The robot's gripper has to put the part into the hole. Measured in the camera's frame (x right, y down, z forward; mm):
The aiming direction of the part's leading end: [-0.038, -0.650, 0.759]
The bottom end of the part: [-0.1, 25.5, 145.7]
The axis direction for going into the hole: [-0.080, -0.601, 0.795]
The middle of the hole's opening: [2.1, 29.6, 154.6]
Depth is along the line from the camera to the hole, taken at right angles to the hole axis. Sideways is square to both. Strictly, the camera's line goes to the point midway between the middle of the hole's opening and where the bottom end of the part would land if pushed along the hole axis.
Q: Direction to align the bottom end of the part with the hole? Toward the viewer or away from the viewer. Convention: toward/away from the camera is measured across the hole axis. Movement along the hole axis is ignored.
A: away
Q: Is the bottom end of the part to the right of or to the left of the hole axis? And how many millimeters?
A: left, 1.8 mm
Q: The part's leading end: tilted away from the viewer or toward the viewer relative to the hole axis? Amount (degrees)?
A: toward, 3°
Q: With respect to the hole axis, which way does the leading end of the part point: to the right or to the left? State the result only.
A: right
